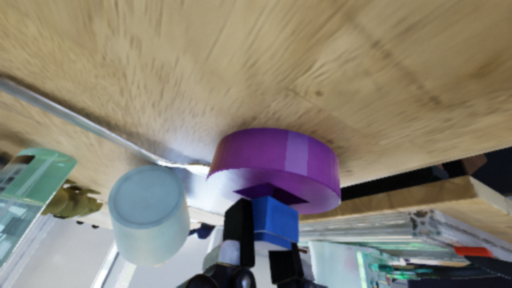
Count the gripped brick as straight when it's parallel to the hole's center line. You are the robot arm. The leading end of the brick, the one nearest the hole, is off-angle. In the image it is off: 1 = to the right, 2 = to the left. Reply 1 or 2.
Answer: 2

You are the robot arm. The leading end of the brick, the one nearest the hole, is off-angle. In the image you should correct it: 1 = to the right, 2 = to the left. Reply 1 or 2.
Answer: 1

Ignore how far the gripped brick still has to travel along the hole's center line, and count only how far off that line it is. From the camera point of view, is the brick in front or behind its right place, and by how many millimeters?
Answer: Behind, 11.9 mm

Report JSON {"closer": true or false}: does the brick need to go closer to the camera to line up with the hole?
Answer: {"closer": true}

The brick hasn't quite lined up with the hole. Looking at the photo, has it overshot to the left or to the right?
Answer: It has overshot to the left.

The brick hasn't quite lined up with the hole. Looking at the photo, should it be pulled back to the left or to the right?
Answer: It should be pulled back to the right.

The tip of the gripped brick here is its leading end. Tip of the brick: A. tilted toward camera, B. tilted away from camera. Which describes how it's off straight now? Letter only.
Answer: B

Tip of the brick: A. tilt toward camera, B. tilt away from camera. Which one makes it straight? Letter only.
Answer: A

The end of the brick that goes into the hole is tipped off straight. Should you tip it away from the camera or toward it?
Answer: toward
